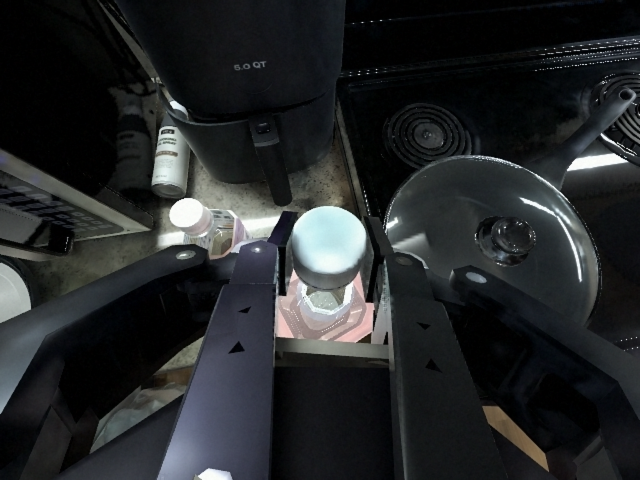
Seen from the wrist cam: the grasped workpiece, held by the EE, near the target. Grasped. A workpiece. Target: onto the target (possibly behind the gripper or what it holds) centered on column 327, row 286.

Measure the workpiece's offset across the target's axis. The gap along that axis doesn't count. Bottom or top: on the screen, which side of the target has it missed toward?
top
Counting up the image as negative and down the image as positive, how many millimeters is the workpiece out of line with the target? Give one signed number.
-11.3 mm
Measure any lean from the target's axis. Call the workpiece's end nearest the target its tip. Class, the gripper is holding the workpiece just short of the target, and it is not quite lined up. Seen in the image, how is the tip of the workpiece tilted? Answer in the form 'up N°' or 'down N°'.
down 7°
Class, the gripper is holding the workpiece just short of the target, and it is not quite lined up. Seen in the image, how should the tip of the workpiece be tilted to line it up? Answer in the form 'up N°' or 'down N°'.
up 7°
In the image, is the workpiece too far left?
Yes
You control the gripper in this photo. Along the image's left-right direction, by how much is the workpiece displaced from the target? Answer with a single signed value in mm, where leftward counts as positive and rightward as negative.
+0.9 mm
